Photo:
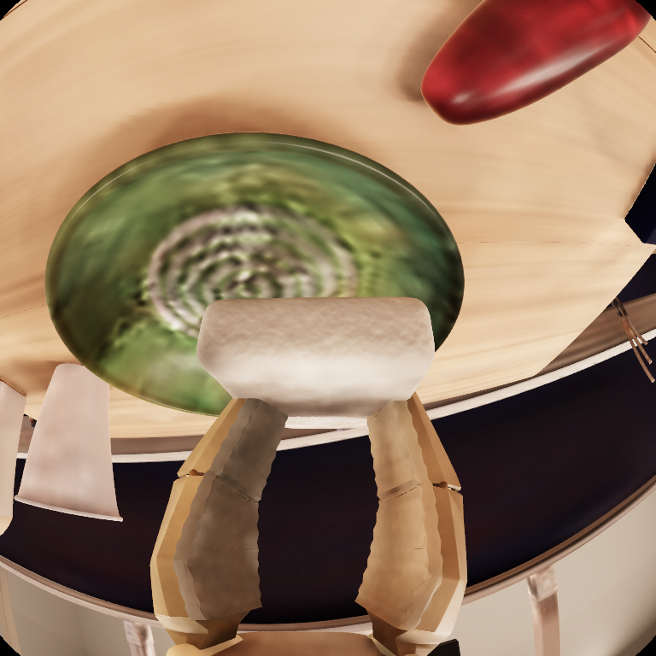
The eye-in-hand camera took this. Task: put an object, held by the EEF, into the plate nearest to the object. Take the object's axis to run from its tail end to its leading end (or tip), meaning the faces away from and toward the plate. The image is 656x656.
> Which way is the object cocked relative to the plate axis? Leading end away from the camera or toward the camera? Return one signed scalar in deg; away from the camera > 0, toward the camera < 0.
-7.8
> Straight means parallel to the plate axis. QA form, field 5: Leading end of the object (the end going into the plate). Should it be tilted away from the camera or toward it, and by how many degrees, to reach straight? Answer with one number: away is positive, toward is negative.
7.8°
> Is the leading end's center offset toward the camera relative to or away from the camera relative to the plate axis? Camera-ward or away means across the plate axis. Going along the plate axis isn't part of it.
Toward
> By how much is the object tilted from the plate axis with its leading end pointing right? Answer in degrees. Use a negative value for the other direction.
8.0
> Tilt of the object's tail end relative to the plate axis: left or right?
Left
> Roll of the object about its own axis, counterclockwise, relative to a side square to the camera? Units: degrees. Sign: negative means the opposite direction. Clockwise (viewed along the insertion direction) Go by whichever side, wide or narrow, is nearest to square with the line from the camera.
2.8
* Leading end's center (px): (319, 360)
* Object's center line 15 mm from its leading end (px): (319, 395)
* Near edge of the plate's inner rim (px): (213, 150)
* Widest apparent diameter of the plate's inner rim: 398 px
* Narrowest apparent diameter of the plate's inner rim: 261 px
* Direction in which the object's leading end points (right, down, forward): [0.00, -0.89, 0.45]
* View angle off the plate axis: 59.1°
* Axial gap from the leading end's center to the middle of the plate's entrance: 15.8 mm
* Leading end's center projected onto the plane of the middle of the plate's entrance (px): (314, 329)
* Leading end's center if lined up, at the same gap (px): (253, 380)
